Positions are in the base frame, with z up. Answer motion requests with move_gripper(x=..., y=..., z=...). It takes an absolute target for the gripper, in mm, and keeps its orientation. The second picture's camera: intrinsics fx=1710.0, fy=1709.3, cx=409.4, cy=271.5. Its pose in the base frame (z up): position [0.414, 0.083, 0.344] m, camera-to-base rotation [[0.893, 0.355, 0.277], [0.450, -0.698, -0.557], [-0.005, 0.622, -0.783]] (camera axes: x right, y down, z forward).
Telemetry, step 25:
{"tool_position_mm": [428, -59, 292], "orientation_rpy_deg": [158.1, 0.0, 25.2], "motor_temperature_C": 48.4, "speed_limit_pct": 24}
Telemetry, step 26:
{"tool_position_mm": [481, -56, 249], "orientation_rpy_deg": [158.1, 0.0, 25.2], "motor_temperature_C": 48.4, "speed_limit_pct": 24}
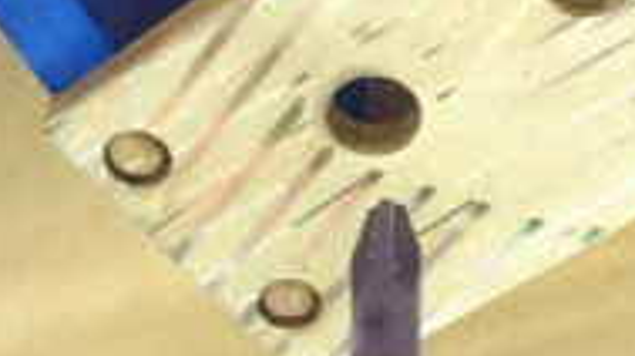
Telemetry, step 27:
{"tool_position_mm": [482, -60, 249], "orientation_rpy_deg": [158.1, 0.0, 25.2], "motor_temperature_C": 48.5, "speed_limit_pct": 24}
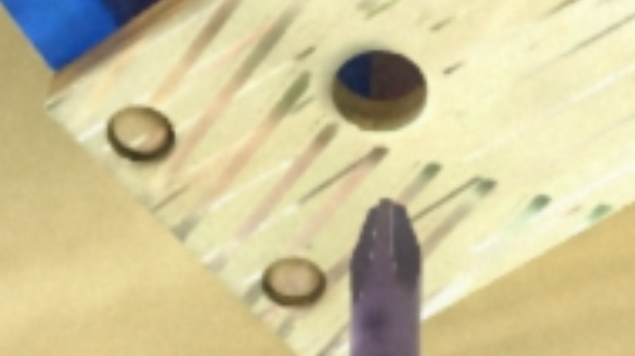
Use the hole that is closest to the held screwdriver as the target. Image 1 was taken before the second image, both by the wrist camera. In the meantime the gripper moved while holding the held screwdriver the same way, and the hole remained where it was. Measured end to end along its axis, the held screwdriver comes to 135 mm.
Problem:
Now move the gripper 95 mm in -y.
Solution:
move_gripper(x=482, y=-155, z=249)
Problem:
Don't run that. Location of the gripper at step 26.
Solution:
[481, -56, 249]
